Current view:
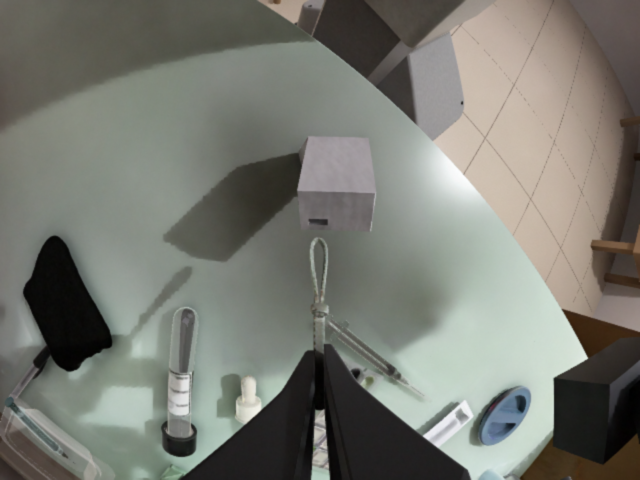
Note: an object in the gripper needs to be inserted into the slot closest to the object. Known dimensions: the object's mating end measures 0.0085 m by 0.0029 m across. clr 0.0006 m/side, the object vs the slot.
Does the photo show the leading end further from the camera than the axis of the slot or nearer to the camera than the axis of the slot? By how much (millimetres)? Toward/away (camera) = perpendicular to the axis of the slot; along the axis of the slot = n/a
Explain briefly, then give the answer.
Leading end at (318, 239), slot at (318, 222)
Gap along the axis ≈ 7.4 mm
Pushed straight in, it lands at (319, 229)
Its miss has a component of 7.2 px further from the camera
Scale that way ≈ 1.41 px/mm
Offset = 7.2 / 1.41 = 5.1 mm
Answer: 5.1 mm further

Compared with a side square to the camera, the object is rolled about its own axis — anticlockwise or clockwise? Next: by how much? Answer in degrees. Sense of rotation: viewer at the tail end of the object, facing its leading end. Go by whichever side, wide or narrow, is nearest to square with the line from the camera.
11° clockwise

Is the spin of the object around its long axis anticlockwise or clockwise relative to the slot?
clockwise

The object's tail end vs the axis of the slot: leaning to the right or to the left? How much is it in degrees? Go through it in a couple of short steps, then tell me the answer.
Leading end at (318, 239)
50 mm back along its center line: (319, 330)
If it were straight, that would be at (310, 330)
The difference has a component of 9.1 px to the right
At about 2.51 px/mm, that's 9.1 / 2.51 = 3.6 mm
Its tail end leans asin(3.6 / 50) = 4° that way, so its leading end points to the left
Answer: 4° right
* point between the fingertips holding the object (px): (319, 359)
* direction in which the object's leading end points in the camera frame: [-0.01, -0.72, 0.69]
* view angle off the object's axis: 46°
